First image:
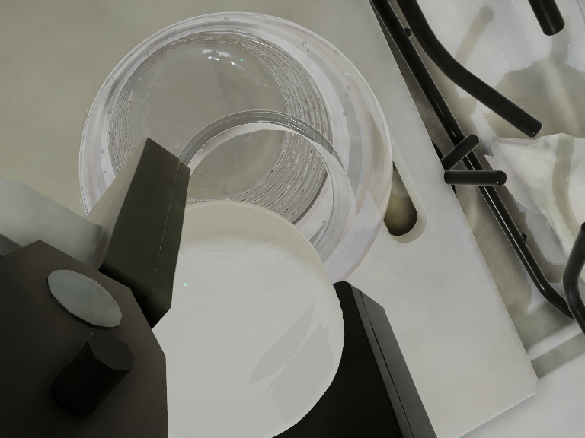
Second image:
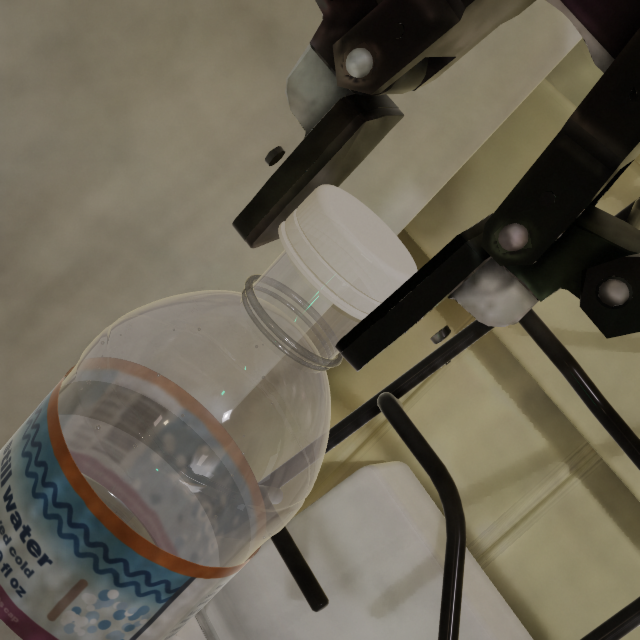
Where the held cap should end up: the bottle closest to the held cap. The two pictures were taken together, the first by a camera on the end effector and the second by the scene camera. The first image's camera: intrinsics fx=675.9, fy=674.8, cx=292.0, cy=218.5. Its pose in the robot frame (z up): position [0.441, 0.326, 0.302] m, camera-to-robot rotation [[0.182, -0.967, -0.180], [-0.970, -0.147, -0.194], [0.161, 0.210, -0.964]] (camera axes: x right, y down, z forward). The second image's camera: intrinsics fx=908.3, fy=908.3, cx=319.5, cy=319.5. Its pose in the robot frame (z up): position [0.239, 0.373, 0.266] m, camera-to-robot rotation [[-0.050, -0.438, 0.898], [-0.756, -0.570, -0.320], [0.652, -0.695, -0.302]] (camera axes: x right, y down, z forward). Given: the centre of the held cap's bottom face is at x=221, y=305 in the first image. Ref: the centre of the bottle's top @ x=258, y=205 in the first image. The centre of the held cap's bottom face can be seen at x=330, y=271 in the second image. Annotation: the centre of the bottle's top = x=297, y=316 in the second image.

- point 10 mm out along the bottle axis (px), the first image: x=267, y=219
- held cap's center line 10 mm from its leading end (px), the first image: x=226, y=338
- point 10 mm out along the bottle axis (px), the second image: x=326, y=285
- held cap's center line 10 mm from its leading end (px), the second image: x=363, y=238
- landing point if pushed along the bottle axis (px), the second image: x=280, y=326
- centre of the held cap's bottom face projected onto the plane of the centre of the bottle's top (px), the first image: x=214, y=270

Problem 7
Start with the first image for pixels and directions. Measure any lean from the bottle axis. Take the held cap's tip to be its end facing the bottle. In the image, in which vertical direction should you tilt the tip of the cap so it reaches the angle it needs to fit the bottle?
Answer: Down

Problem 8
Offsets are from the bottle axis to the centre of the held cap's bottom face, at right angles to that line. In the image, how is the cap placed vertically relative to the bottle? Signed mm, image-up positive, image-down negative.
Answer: -10.0 mm

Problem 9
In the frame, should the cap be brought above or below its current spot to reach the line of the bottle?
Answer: Above

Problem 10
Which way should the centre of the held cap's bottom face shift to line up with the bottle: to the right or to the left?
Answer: right

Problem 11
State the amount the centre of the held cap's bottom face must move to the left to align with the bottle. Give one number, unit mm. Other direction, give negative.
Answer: -6.9
